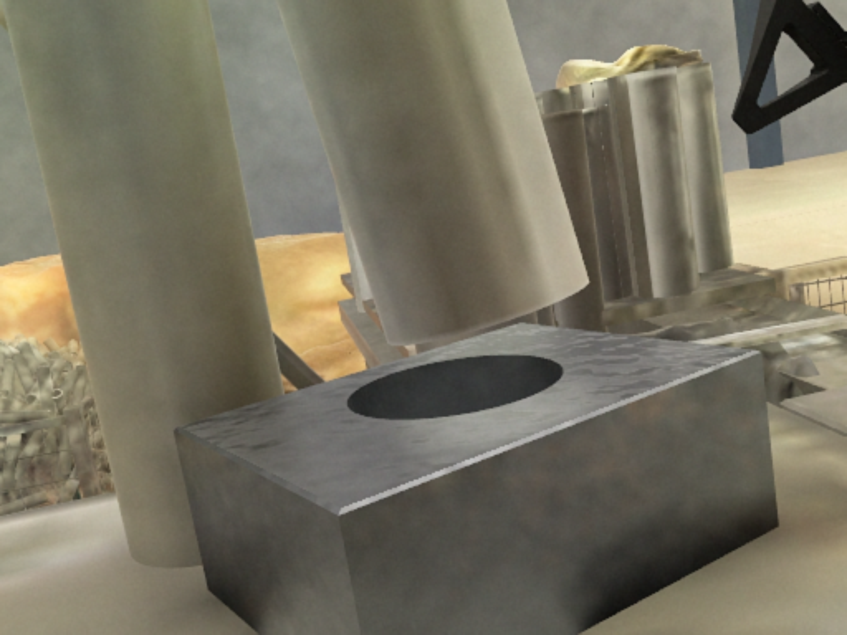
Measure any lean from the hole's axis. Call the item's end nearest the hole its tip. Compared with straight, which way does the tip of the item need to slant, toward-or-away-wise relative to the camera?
Away from the camera

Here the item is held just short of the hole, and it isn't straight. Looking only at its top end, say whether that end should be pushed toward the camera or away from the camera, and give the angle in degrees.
Toward the camera, 3°

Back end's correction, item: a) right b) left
a

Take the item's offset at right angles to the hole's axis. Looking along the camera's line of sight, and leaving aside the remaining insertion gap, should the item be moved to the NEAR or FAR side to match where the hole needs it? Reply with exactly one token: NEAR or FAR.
NEAR

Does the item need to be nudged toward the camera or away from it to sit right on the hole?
Toward it

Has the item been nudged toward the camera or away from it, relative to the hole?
Away from it

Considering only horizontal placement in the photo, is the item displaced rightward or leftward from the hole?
It's displaced rightward.
